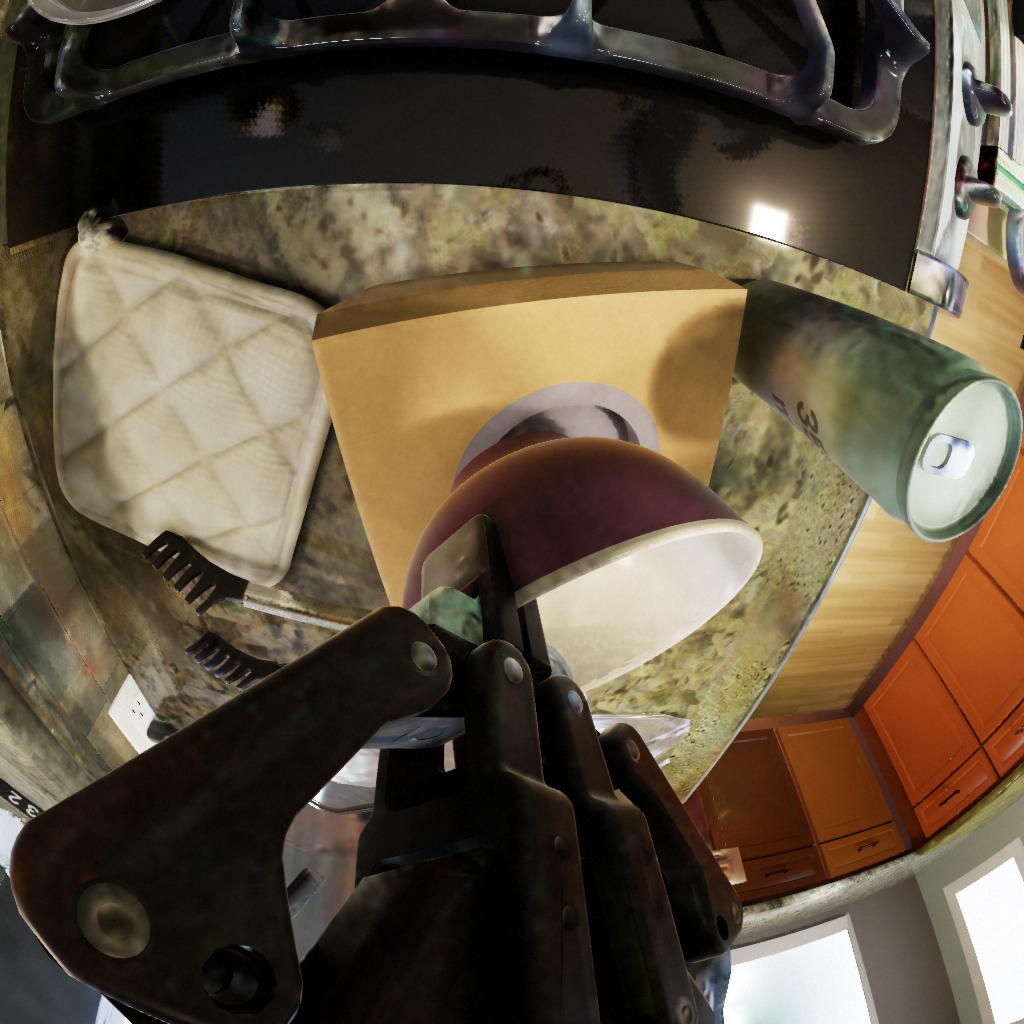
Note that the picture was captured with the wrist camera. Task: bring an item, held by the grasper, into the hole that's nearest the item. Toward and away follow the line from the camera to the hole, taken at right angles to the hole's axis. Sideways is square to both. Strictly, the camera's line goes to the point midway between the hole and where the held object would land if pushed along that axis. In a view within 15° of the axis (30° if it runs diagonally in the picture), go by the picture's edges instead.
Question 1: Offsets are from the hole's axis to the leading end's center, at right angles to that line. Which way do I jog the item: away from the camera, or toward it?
away
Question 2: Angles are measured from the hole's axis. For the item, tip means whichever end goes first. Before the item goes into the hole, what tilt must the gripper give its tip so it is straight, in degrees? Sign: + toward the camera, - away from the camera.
-14°
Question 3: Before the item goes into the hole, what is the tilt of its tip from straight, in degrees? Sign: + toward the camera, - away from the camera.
+14°
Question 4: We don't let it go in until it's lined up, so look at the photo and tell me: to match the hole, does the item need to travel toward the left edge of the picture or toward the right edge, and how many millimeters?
Toward the right edge, 15 mm
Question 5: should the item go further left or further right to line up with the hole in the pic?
further right
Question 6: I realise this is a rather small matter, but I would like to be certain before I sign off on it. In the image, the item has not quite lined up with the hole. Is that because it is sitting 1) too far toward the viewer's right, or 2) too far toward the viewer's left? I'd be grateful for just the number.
2
